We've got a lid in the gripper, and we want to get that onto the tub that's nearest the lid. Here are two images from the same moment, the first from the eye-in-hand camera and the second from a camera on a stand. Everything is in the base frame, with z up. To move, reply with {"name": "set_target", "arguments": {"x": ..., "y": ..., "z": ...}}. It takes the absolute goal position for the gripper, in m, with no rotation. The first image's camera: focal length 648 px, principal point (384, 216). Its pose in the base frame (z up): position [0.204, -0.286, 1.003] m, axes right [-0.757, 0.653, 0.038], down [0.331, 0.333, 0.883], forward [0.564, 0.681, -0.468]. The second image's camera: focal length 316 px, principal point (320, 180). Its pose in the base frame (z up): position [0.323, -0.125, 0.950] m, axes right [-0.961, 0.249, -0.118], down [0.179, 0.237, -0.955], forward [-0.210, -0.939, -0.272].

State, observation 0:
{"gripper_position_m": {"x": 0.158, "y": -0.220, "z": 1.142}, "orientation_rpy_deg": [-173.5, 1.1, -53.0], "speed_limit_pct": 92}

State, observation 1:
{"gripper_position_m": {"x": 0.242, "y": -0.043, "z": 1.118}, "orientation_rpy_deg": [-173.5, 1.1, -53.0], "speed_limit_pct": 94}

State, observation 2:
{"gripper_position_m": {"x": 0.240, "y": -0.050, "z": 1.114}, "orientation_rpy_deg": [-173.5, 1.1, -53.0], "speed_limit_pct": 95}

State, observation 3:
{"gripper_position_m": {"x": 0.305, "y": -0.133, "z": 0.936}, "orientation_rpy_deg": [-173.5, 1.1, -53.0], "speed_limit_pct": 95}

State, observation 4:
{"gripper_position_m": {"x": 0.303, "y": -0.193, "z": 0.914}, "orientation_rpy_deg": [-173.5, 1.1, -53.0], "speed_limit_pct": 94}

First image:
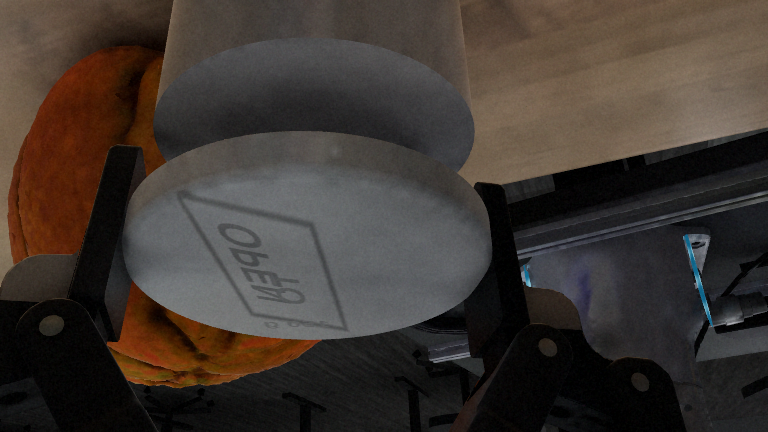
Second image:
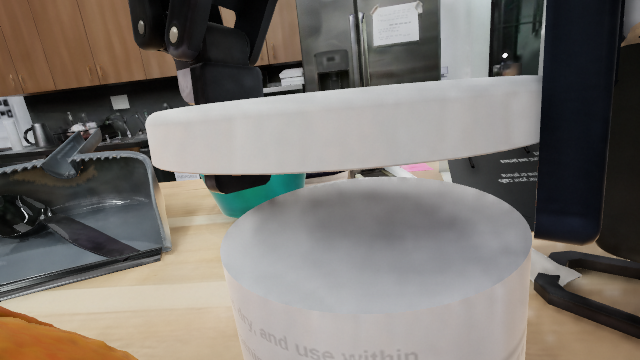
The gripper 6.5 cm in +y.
{"name": "set_target", "arguments": {"x": 0.303, "y": -0.128, "z": 0.914}}

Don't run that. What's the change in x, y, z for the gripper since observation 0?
{"x": 0.145, "y": 0.027, "z": -0.228}

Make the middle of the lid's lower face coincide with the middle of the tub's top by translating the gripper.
{"name": "set_target", "arguments": {"x": 0.299, "y": -0.196, "z": 0.892}}
